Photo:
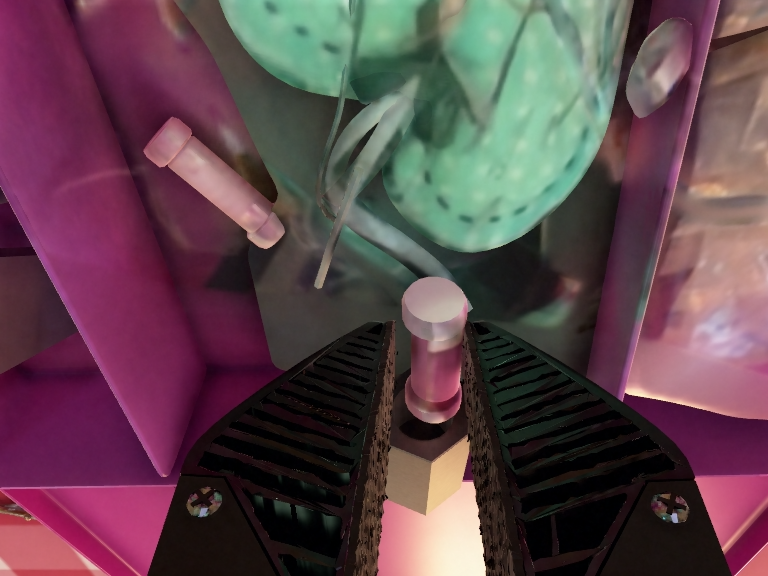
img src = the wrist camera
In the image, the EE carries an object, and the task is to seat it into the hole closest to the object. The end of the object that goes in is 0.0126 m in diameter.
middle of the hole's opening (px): (423, 410)
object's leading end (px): (432, 400)
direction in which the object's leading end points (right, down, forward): [0.00, 0.65, 0.76]
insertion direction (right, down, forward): [0.02, 0.56, 0.83]
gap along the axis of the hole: 0.13 cm
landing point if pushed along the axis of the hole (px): (432, 403)
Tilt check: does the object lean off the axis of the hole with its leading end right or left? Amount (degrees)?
0°
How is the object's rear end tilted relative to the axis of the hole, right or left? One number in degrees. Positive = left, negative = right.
0
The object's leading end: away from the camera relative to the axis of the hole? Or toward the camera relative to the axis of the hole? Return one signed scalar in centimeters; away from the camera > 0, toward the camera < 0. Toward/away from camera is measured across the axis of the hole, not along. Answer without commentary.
0.21
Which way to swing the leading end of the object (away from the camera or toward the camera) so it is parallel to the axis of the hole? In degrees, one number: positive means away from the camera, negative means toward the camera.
6
